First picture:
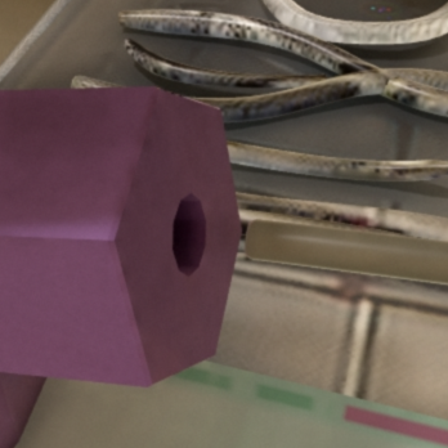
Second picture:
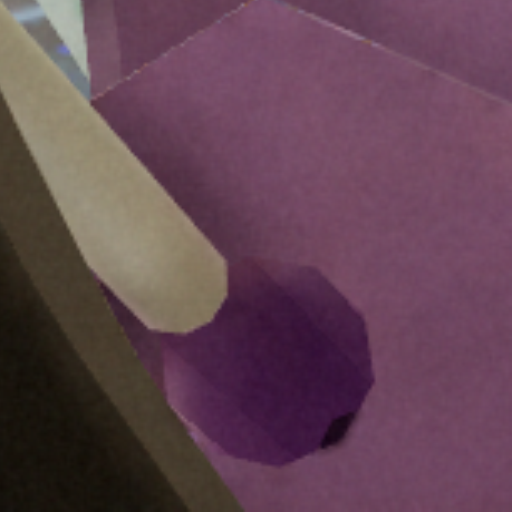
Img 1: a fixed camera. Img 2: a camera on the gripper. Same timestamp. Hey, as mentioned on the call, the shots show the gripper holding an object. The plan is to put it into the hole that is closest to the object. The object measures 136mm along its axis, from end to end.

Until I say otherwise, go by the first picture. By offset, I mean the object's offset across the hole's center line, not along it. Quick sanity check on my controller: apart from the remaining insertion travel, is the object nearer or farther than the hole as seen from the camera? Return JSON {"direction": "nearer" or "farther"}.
{"direction": "farther"}
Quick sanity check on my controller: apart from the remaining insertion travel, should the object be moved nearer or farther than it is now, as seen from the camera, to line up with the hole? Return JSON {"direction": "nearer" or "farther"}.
{"direction": "nearer"}
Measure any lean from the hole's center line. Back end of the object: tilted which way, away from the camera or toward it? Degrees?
Away from the camera, 11°
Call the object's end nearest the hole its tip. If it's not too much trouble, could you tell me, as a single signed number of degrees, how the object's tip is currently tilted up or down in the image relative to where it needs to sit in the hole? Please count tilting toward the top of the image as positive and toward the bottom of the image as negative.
+5°
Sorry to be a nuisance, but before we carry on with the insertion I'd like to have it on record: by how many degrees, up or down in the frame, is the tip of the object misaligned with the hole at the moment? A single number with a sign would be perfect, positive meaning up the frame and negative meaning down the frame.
+5°
